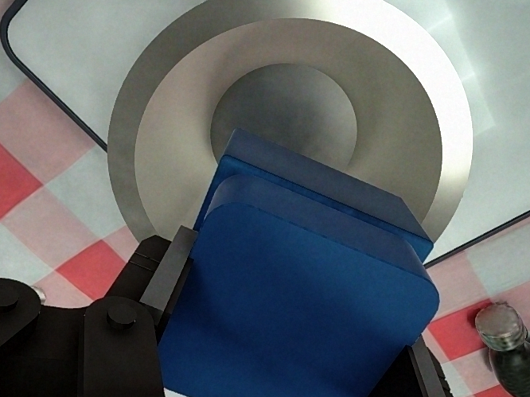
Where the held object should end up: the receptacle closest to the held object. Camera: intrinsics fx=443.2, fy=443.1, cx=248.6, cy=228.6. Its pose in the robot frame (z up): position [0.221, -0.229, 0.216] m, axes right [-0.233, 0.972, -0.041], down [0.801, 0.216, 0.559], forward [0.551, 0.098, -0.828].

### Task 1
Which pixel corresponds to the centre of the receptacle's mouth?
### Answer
(285, 183)
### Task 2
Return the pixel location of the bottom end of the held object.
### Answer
(283, 238)
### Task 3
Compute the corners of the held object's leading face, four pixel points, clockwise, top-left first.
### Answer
(235, 125), (404, 197), (322, 331), (175, 274)
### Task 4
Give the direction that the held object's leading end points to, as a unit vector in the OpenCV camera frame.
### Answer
[0.07, -0.41, 0.91]
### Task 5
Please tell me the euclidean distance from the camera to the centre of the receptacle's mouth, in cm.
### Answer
17.1 cm
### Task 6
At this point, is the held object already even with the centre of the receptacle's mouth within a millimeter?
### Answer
No
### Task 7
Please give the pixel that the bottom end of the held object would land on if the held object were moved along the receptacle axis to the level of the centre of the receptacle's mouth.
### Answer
(282, 215)
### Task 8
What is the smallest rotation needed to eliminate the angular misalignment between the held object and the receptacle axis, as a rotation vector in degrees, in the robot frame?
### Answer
[-4, 9, 0]
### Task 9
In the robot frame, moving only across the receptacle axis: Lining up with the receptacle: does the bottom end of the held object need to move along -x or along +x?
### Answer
-x
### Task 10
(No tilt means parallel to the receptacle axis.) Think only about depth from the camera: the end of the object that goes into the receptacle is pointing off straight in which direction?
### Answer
Away from the camera
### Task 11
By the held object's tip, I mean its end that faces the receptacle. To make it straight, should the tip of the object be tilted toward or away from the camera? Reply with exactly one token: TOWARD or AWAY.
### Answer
TOWARD
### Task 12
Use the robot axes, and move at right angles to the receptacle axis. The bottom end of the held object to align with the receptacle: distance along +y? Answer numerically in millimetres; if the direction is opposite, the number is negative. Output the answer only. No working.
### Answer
-3
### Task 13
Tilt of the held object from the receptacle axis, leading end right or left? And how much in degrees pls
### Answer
1° right
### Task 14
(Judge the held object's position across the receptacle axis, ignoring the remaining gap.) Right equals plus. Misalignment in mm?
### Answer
-2 mm
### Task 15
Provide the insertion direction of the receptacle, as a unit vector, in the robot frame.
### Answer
[0.00, 0.00, -1.00]
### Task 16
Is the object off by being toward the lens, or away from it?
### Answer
Away from the lens, 15 mm.
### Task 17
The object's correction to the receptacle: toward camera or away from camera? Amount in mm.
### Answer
Toward camera, 15 mm.
